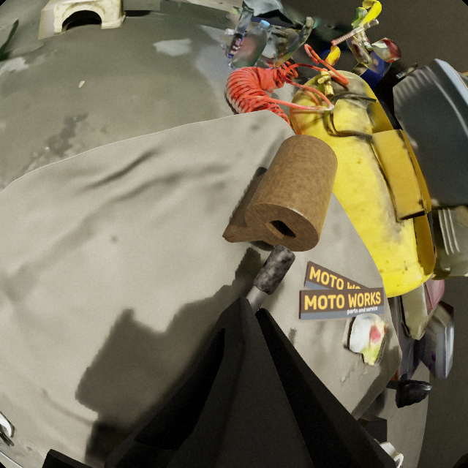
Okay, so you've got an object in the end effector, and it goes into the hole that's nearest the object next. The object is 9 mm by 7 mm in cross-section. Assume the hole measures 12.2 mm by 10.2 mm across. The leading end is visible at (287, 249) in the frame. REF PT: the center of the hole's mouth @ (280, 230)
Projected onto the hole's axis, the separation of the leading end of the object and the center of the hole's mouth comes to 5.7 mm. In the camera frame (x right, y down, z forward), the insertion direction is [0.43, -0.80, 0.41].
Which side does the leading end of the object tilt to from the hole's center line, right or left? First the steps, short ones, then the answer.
Leading end at (287, 249)
20 mm back along its center line: (260, 290)
If it were straight, that would be at (269, 293)
The difference has a component of 8.9 px left
At about 2.54 px/mm, that's 8.9 / 2.54 = 3.5 mm
Its rear end leans asin(3.5 / 20) = 10° that way, so its leading end points right
Final answer: Right
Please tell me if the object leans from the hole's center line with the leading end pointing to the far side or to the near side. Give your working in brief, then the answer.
If it were straight, the object would be seen about 63° from end-on
It's seen about 83° from end-on
Its rear end leans 83 - 63 = 20° to the far side, so its leading end points to the near side
Final answer: Near side
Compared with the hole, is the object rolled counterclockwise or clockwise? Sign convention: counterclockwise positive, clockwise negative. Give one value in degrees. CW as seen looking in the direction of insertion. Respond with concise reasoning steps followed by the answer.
Across its leading end, its midline runs from (281, 244) to (293, 254)
Matched to the hole, that would run from (280, 244) to (293, 254)
So it's rolled about 2° clockwise
Final answer: -2
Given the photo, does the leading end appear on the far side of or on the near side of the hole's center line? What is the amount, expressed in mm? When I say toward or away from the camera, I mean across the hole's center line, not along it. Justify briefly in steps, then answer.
Leading end at (287, 249), hole at (280, 230)
Gap along the axis ≈ 5.7 mm
Pushed straight in, it lands at (291, 237)
Its miss has a component of 2.7 px to the far side
Scale that way ≈ 1.2 px/mm
Offset = 2.7 / 1.2 = 2.3 mm
Final answer: Far side, 2.3 mm
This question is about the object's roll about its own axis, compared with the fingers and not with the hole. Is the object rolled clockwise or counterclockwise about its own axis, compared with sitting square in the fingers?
Clockwise
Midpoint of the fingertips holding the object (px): (244, 311)
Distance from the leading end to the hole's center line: 6.0 mm
